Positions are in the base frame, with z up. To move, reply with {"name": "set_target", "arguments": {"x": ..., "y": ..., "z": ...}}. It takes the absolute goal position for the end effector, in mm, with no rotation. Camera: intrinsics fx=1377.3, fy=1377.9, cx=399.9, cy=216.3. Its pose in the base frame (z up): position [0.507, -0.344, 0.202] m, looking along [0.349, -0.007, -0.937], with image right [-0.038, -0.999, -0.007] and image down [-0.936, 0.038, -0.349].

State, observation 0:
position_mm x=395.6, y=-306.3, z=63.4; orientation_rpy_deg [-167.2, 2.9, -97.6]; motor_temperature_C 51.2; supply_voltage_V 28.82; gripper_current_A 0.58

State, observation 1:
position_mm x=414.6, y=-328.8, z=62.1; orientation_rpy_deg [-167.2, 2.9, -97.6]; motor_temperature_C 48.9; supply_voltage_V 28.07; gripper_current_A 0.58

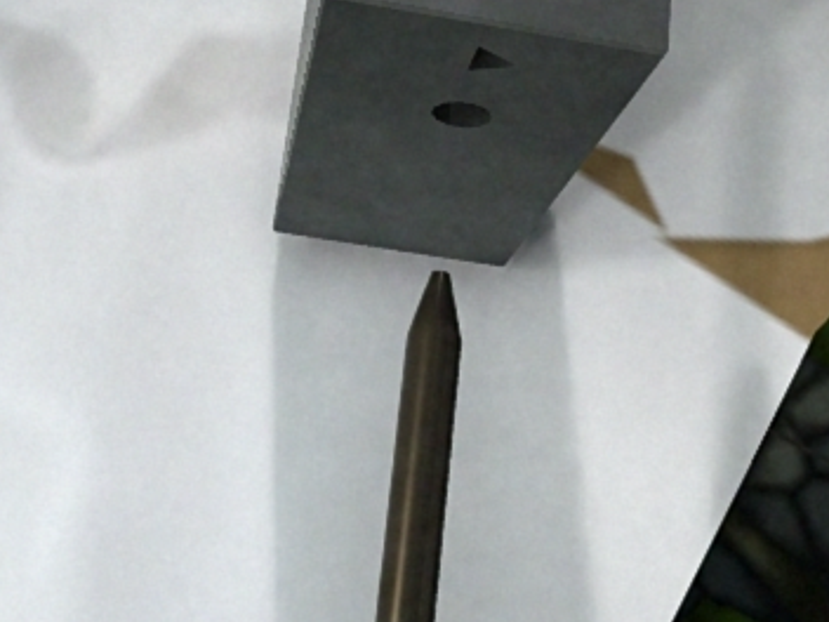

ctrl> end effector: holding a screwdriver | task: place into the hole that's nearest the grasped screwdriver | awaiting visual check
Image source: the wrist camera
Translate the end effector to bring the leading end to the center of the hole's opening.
{"name": "set_target", "arguments": {"x": 433.2, "y": -332.0, "z": 59.9}}

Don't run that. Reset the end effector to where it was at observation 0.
{"name": "set_target", "arguments": {"x": 395.6, "y": -306.3, "z": 63.4}}
